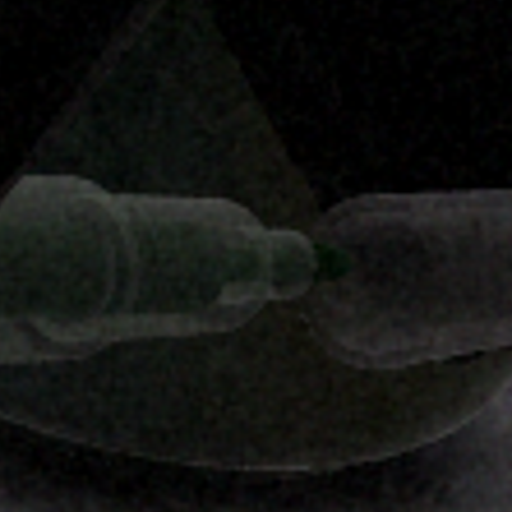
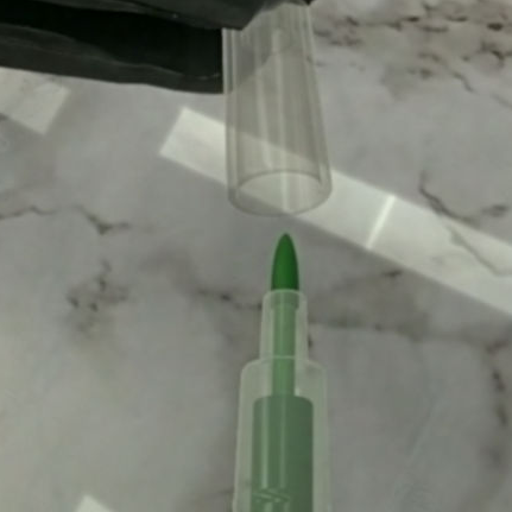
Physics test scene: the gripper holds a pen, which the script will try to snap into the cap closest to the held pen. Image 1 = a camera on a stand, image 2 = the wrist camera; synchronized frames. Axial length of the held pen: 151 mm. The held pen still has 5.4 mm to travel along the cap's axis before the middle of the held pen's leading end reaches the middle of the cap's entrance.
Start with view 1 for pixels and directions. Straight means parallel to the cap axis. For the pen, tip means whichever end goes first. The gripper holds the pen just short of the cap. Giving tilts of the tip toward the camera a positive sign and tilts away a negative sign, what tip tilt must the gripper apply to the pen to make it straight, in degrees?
-4°
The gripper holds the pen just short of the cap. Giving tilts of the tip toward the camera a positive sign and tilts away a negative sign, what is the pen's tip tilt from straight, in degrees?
+4°
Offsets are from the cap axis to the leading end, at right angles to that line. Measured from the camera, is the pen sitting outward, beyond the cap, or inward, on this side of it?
Inward
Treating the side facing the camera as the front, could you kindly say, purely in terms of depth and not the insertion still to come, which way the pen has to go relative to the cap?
Toward the back
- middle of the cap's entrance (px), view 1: (371, 282)
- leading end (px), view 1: (351, 262)
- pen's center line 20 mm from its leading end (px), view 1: (147, 267)
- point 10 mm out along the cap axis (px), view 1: (287, 293)
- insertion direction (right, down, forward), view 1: [0.53, -0.13, 0.84]
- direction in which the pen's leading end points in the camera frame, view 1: [0.60, -0.08, 0.80]
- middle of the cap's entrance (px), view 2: (279, 193)
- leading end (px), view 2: (285, 233)
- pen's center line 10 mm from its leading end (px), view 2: (284, 336)
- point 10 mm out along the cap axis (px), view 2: (287, 288)
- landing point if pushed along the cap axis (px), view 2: (281, 183)
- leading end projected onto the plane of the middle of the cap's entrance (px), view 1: (395, 257)
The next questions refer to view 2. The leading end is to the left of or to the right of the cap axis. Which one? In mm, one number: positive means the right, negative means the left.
0.3
